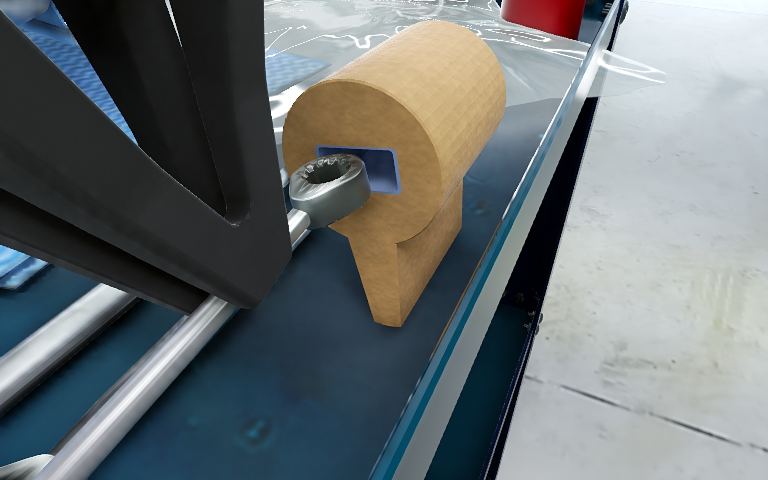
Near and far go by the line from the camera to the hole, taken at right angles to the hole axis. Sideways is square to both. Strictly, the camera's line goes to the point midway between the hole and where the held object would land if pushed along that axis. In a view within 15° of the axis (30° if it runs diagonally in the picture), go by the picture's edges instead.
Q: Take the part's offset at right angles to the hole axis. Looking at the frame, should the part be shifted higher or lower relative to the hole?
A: Lower
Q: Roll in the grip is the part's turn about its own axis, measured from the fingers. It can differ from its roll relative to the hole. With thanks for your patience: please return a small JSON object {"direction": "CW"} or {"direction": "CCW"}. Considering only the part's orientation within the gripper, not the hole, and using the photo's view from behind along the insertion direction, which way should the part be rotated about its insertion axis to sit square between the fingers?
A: {"direction": "CCW"}
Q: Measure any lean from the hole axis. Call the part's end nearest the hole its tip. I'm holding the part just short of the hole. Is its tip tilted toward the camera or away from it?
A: Toward the camera.
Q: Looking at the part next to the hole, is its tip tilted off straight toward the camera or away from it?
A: Its tip is tilted off toward the camera.
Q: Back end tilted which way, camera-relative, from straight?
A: Away from the camera.
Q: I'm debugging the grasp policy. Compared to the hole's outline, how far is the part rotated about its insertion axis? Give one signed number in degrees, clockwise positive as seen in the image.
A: -1.9°
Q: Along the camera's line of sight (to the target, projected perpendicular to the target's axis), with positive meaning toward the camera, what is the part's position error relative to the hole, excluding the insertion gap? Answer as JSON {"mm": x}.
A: {"mm": -1}
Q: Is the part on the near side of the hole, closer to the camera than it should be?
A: No
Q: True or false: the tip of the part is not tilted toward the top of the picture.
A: False
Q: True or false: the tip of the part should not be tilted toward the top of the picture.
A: True
